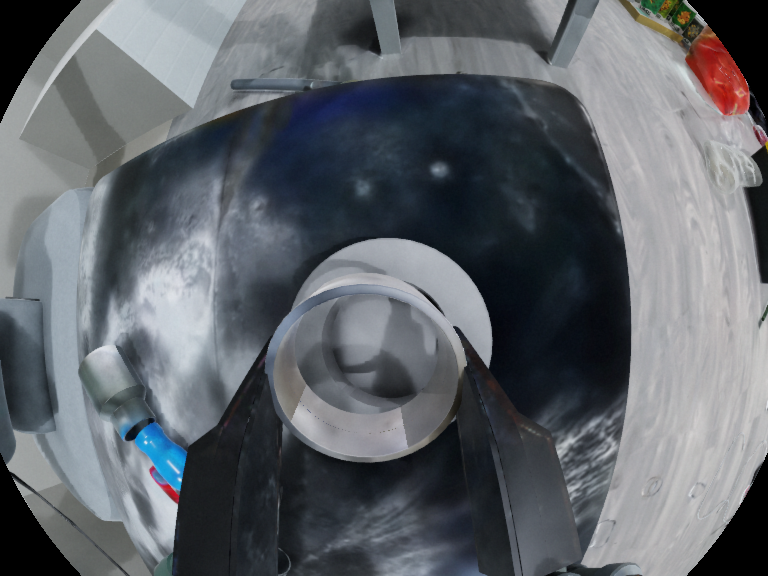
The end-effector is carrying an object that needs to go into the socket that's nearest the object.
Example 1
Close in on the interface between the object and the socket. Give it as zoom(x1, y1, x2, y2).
zoom(190, 190, 460, 460)
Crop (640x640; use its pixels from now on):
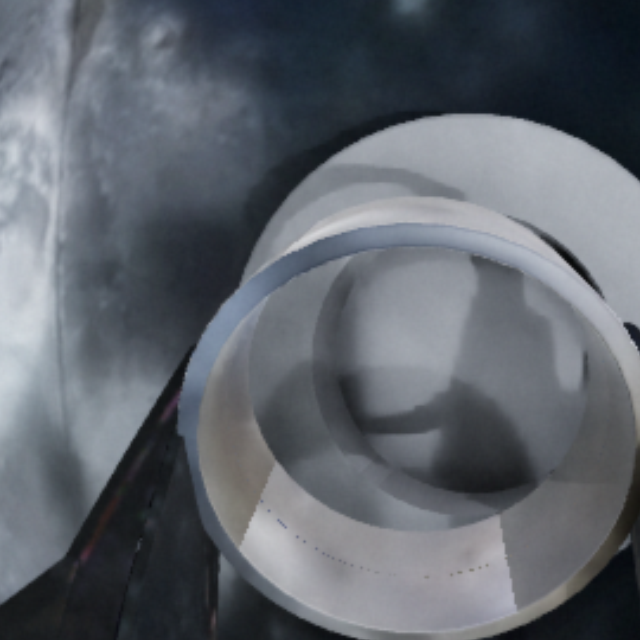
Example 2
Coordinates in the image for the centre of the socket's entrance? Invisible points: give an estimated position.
(460, 366)
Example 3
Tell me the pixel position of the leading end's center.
(418, 387)
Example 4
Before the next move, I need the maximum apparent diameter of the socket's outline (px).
310
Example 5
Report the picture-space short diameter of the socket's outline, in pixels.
303
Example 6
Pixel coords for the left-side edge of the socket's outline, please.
(311, 361)
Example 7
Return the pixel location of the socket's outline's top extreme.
(460, 208)
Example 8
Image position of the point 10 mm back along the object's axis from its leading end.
(417, 424)
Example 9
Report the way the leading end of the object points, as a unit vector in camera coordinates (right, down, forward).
[-0.05, -0.16, 0.99]
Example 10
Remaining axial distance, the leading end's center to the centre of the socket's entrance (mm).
Can't tell exactly from nearly end-on: about 14 to 25 mm. A side view would settle it.
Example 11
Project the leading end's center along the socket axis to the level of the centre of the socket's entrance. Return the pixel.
(448, 365)
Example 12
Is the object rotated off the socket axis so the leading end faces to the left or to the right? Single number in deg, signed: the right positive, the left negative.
-10.7
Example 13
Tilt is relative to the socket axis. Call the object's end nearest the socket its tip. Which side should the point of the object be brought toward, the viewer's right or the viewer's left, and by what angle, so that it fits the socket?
The viewer's right, 10.7°
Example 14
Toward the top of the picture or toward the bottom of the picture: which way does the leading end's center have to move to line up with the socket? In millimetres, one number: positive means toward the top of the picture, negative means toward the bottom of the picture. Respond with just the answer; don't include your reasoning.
-0.1
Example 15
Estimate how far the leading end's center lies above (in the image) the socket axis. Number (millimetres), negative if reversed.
+0.1
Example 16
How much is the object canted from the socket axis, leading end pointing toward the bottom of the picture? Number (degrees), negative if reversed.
-13.4
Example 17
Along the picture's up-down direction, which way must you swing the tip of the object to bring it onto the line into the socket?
Downward
